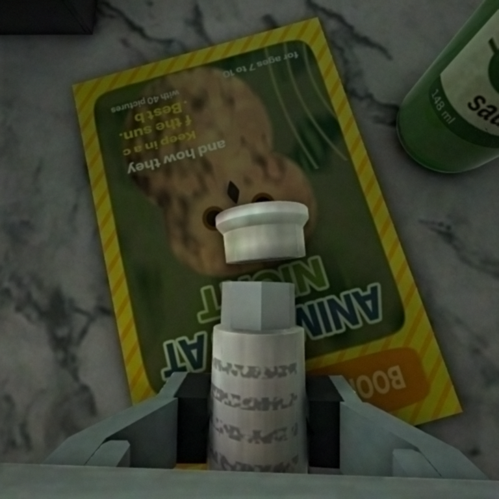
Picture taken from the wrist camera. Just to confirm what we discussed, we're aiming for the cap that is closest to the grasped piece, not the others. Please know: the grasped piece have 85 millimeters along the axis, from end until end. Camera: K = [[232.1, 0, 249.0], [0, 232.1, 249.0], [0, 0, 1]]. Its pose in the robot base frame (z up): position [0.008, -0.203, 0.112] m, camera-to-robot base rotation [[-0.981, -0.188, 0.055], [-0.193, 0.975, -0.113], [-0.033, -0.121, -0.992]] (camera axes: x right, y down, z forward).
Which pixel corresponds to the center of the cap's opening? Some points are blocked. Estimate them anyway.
(265, 260)
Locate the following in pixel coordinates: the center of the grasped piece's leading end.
(258, 282)
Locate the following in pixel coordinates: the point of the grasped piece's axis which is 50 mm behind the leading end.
(257, 454)
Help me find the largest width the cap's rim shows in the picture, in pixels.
69 px
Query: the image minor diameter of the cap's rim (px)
3 px
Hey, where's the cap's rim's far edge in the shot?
(265, 261)
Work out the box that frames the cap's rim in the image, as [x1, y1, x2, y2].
[231, 256, 300, 263]
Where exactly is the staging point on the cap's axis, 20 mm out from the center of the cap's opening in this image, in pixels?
(271, 315)
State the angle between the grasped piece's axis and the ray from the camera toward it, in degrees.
88 deg
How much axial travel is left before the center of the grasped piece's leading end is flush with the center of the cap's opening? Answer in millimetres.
7.6 mm
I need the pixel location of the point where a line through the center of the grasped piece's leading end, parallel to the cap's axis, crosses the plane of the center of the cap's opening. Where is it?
(256, 260)
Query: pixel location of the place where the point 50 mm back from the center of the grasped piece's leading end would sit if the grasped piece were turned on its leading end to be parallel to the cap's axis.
(273, 443)
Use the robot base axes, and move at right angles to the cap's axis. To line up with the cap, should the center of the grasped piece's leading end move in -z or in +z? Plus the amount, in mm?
Unclear from this view: probably between 15.0 mm -z and 11.0 mm +z. A closer look or another angle would help.
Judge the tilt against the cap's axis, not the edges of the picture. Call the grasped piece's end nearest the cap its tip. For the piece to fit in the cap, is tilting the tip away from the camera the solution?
No
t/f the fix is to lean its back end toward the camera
false
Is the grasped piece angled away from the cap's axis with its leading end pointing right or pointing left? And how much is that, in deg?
Right, 6 deg
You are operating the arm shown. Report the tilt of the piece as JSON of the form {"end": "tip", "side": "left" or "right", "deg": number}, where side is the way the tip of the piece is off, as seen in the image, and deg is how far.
{"end": "tip", "side": "right", "deg": 6}
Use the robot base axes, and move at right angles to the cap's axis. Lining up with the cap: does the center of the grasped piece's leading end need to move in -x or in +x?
-x
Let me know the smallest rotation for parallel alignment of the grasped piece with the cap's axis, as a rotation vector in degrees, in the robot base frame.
[-5, -1, 6]
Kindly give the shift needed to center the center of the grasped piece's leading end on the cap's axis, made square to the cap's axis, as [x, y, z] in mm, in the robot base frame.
[-3.2, -1.2, -7.3]
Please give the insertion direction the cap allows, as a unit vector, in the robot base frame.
[0.28, -0.96, 0.03]
